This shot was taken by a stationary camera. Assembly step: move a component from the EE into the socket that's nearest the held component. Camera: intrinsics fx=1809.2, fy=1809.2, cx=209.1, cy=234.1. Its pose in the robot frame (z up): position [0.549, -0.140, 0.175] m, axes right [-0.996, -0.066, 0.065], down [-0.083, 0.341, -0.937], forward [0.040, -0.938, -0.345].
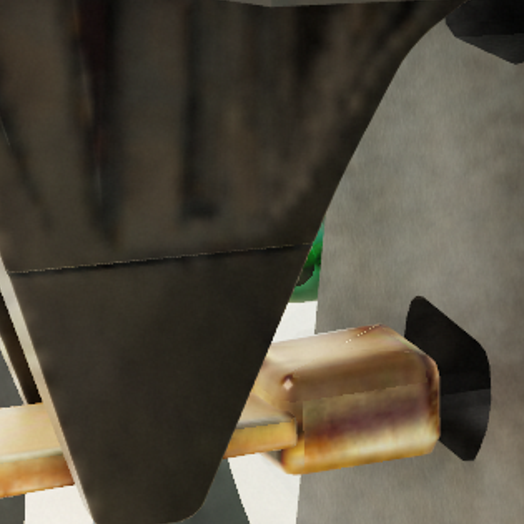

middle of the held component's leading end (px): (418, 385)
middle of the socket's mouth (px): (444, 379)
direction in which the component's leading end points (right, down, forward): [0.93, -0.11, 0.34]
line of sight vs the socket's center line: 59°
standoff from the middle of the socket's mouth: 3.4 mm
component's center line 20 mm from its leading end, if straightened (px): (255, 408)
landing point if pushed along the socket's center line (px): (445, 381)
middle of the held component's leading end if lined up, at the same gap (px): (418, 383)

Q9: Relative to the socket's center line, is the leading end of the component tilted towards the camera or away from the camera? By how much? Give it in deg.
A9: 5° towards

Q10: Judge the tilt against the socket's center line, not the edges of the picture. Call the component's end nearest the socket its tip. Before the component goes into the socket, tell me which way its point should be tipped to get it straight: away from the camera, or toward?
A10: Away

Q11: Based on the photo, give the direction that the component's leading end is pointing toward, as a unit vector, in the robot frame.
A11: [-0.91, -0.42, 0.05]

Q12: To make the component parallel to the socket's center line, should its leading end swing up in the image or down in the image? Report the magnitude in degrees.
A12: 1° down

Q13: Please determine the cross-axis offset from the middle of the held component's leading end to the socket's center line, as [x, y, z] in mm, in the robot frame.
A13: [0.1, -0.2, 0.1]

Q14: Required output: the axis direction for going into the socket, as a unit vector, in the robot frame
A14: [-0.88, -0.47, 0.00]

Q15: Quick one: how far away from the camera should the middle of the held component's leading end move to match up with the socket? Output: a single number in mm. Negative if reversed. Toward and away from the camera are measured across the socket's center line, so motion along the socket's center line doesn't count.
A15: 0.1
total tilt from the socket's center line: 5°
